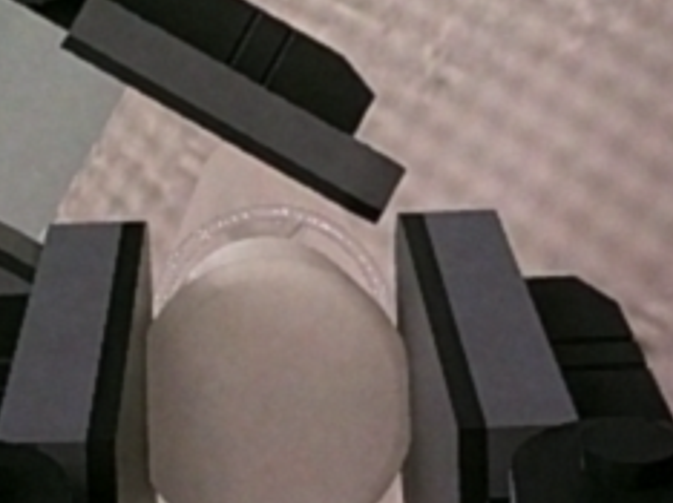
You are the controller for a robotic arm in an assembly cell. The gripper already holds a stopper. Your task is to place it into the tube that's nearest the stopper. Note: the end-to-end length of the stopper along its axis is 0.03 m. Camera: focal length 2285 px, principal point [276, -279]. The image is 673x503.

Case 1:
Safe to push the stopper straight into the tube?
Yes. It's lined up and straight, so push it straight in.
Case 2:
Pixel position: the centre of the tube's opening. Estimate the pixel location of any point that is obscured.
[271, 330]
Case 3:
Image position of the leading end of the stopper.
[267, 339]
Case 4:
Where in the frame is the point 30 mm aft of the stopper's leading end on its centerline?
[272, 405]
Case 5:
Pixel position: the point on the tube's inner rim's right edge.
[379, 330]
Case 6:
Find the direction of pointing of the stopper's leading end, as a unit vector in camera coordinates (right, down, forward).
[-0.02, 0.12, 0.99]
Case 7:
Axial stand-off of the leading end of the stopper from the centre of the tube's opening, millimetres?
Hard to tell from nearly end-on: roughly 0 to 9 mm. A side view would settle it.
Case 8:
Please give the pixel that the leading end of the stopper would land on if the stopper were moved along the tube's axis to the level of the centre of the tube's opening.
[266, 331]
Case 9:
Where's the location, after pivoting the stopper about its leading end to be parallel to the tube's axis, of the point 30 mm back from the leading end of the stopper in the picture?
[269, 394]
